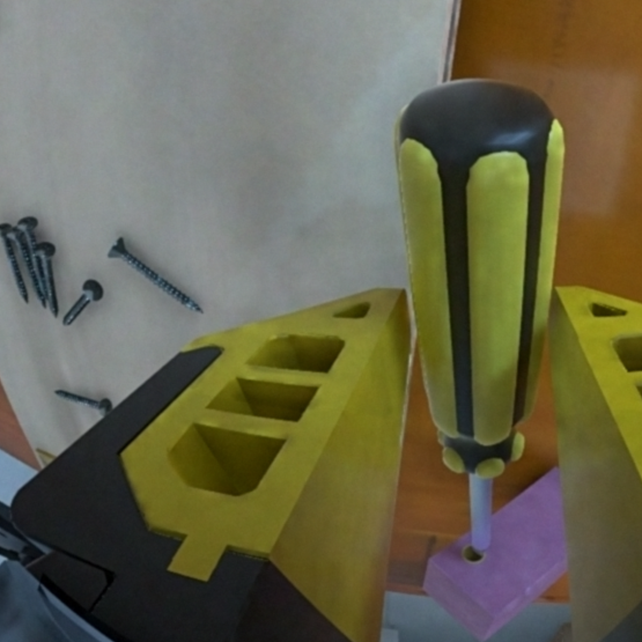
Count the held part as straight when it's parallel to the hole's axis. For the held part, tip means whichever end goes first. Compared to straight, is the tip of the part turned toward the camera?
No
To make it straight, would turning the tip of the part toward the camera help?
Yes
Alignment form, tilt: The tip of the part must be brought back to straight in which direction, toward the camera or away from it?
The tip must be brought back 13° toward the camera.
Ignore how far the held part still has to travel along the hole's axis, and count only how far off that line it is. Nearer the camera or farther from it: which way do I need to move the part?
Farther from it.
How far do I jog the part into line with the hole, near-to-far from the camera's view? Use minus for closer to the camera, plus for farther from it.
+1.4 mm
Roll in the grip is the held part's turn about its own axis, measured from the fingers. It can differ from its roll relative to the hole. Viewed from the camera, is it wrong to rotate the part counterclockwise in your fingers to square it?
No
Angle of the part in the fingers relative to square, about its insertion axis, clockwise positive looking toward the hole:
+31°
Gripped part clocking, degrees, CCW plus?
-31°
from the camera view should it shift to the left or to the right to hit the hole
to the left
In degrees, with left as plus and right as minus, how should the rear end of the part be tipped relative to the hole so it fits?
-5°
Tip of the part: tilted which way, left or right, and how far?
5° to the right
